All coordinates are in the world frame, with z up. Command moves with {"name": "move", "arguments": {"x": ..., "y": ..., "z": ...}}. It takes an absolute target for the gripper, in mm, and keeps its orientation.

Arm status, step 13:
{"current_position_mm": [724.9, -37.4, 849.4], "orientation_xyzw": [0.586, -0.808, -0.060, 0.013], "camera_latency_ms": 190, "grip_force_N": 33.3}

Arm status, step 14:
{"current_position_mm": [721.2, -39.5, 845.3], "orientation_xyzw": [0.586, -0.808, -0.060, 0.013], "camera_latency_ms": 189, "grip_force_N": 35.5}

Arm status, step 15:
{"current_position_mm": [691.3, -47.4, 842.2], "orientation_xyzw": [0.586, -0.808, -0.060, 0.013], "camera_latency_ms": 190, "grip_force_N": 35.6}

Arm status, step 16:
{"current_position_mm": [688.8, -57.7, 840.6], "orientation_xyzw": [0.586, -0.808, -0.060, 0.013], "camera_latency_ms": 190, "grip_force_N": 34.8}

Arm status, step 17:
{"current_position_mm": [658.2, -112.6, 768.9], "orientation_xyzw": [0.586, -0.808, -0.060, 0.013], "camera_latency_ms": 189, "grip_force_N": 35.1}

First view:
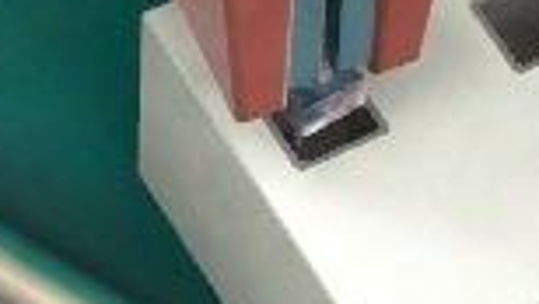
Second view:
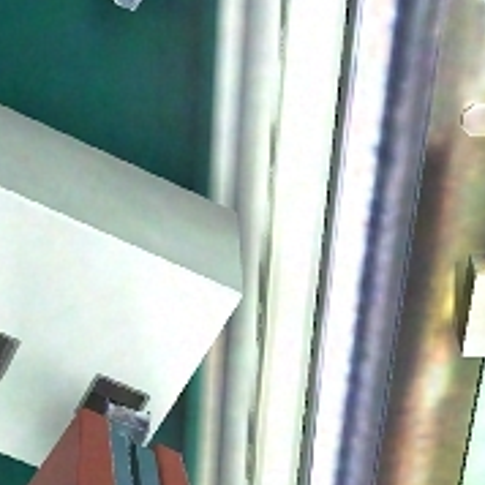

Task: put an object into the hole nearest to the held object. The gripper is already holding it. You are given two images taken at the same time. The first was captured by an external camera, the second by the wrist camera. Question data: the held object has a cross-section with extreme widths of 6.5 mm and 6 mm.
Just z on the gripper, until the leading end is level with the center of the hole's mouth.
{"name": "move", "arguments": {"x": 658.2, "y": -112.6, "z": 765.6}}
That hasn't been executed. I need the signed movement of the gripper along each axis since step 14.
[-63.0, -73.1, -76.4]
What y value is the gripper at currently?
-112.6 mm
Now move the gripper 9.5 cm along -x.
{"name": "move", "arguments": {"x": 563.2, "y": -112.6, "z": 768.9}}
